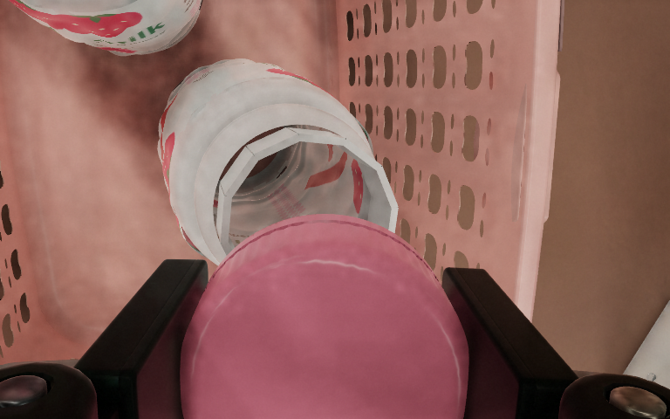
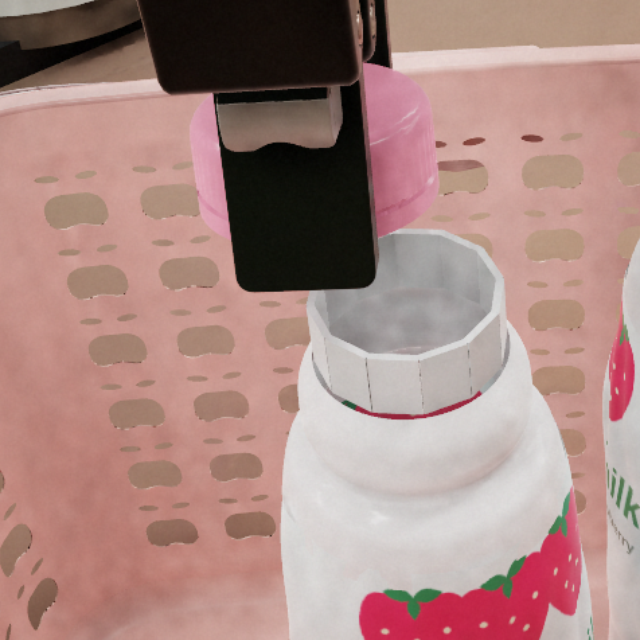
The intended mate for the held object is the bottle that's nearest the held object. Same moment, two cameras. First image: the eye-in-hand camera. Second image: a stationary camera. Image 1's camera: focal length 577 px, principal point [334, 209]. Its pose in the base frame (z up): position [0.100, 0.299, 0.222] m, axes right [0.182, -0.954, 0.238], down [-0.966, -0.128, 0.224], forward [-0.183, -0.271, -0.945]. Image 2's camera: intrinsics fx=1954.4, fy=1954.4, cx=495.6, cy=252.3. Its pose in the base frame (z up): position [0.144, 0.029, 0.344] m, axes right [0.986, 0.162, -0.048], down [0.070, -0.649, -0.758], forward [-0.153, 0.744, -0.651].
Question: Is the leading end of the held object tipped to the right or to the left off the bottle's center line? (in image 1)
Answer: right

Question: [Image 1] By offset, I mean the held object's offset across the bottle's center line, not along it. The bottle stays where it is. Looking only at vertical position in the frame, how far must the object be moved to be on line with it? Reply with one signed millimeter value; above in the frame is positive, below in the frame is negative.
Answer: +13 mm

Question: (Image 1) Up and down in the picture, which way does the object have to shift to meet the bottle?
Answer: Up
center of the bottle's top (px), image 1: [312, 225]
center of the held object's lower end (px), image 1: [323, 336]
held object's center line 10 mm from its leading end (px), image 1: [325, 368]
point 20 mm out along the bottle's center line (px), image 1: [338, 257]
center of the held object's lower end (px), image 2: [319, 192]
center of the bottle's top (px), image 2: [405, 291]
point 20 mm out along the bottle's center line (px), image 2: [395, 201]
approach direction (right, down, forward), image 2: [0.05, 0.76, 0.65]
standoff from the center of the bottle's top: 21 mm
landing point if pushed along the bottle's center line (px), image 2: [332, 285]
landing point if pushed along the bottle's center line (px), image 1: [300, 290]

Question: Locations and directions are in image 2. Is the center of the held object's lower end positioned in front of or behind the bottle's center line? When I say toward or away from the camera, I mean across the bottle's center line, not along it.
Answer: behind

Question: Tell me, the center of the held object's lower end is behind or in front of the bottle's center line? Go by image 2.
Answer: behind
